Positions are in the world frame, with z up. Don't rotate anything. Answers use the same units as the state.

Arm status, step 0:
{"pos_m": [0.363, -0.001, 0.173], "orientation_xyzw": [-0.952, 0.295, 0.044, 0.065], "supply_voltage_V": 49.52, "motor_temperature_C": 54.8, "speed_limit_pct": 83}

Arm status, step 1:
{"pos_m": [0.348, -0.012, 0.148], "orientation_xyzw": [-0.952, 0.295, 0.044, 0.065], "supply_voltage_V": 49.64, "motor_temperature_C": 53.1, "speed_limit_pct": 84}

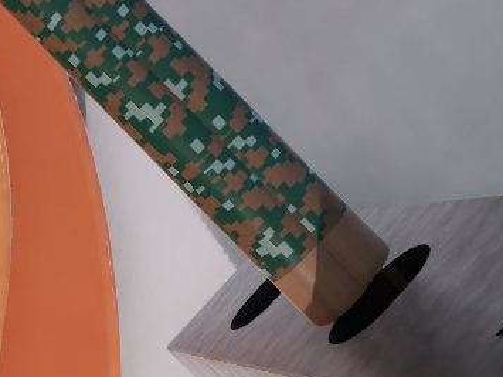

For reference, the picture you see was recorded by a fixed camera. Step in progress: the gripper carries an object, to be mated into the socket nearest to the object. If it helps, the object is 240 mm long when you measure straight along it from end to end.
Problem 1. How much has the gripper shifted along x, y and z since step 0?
[-0.015, -0.011, -0.025]
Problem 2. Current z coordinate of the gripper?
0.148 m
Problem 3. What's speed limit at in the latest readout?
84%
